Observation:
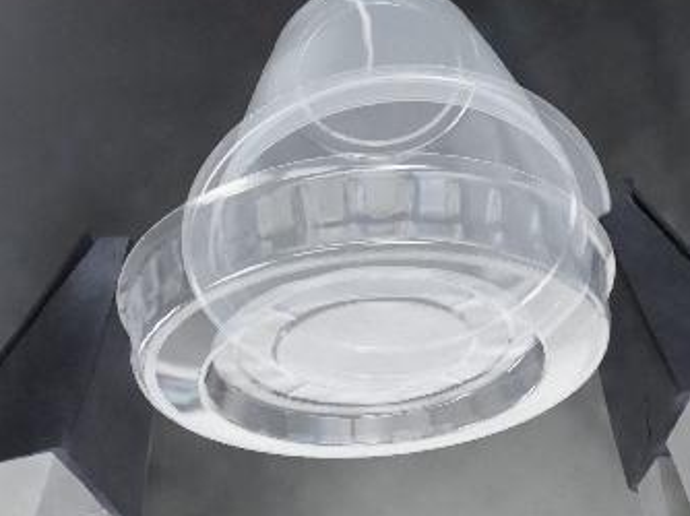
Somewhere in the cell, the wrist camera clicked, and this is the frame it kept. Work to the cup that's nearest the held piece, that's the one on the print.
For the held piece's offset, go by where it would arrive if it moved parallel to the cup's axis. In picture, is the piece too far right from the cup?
No

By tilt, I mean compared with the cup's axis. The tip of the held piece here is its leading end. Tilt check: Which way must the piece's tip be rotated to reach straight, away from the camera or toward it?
The tip must be rotated 14.1° away from the camera.

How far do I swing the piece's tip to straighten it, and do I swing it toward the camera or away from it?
14.1°, away from the camera
